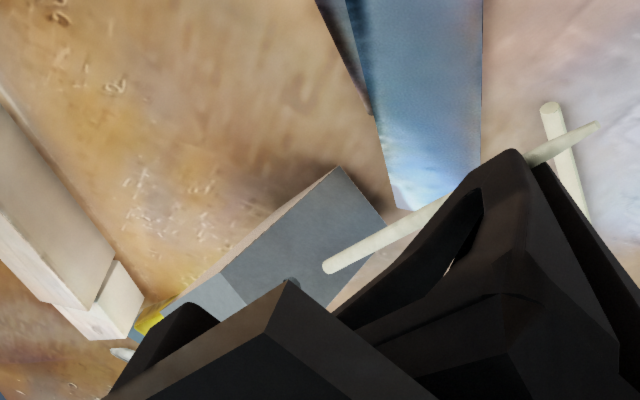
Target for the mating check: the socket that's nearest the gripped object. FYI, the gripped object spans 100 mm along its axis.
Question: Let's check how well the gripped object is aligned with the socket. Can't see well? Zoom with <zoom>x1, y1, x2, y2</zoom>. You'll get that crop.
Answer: <zoom>240, 180, 400, 340</zoom>
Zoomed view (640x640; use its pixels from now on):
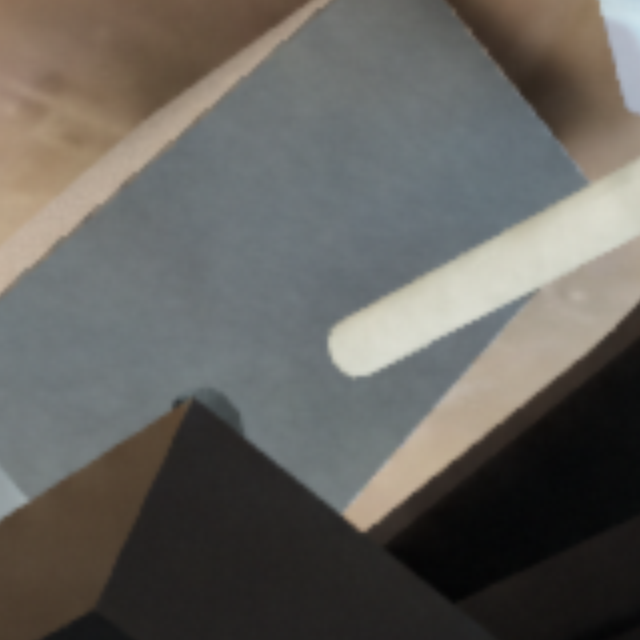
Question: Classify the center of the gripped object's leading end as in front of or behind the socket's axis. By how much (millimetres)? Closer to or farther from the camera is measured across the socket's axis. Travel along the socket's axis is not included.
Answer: 7 mm behind
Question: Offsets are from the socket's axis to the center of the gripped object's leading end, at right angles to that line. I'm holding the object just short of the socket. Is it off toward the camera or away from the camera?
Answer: It's off away from the camera.
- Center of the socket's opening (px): (207, 428)
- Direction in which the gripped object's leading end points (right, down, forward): [-0.56, 0.38, 0.74]
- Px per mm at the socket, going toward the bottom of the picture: 12.2
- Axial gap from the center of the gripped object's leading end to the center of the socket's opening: 13 mm
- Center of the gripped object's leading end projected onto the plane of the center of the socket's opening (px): (266, 394)
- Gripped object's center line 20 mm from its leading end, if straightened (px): (504, 268)
